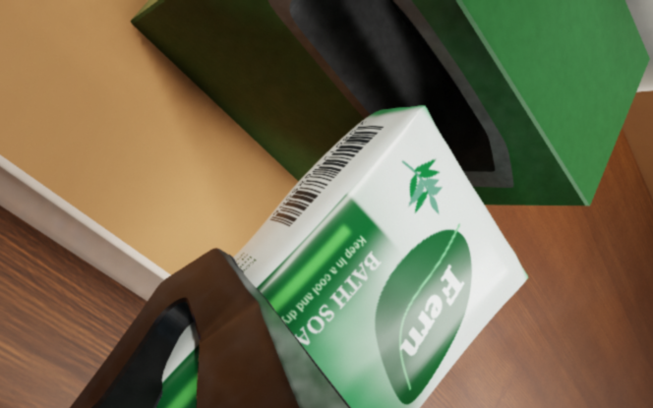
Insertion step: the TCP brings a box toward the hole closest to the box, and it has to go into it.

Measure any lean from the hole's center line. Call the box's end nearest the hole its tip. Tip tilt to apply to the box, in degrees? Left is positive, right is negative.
+12°
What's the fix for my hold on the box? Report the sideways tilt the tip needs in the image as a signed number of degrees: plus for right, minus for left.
-12°
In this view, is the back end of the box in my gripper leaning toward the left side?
Yes
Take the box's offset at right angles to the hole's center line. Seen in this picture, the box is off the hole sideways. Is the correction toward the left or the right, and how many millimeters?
Toward the left, 22.6 mm
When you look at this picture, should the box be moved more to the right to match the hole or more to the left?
left
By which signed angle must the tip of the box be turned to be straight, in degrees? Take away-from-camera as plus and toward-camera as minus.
+6°
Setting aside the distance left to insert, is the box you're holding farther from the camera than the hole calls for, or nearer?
Farther
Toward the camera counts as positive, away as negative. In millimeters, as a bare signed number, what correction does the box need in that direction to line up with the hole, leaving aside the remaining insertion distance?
14.4
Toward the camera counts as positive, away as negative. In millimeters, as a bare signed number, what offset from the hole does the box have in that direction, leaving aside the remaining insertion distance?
-14.4
